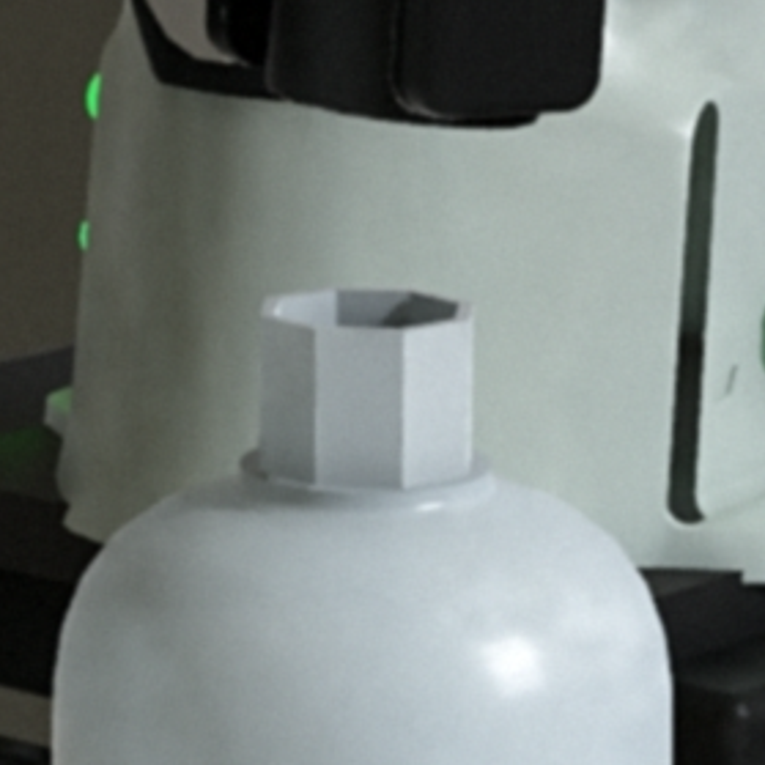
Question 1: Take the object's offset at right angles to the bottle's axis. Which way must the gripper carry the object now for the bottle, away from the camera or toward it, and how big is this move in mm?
Away from the camera, 4 mm.
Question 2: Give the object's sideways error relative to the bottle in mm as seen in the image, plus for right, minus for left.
+3 mm
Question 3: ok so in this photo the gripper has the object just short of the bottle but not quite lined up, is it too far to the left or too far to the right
too far to the right
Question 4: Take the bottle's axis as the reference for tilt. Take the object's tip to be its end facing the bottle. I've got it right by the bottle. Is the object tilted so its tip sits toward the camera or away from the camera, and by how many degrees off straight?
Tip toward the camera, 3°
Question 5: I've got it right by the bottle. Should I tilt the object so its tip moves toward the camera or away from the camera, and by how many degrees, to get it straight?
Tip away from the camera, 3°
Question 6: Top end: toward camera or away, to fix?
toward
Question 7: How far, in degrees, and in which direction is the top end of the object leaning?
6° to the right
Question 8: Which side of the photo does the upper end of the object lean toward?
The right.
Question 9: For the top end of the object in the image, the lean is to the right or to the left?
right
